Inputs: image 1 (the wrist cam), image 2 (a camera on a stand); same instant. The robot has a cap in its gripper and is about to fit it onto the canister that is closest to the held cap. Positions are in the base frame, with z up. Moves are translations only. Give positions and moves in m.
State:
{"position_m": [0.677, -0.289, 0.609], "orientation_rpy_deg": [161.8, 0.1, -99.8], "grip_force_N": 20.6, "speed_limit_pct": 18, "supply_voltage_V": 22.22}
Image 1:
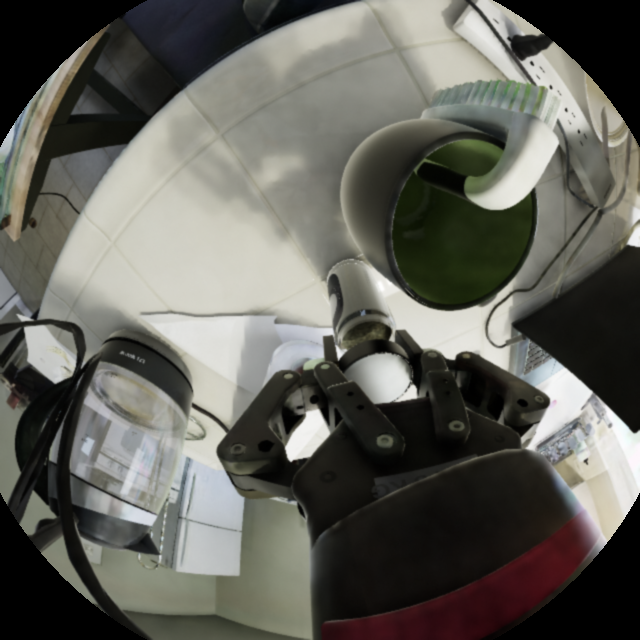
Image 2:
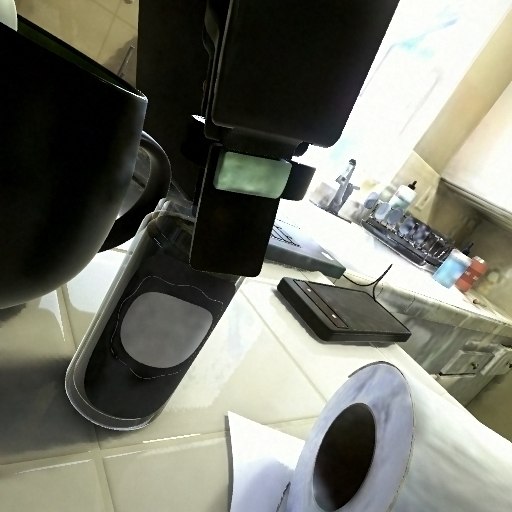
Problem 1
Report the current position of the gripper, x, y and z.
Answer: [0.677, -0.289, 0.609]
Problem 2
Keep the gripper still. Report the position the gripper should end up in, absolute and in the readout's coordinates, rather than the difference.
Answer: [0.677, -0.289, 0.609]
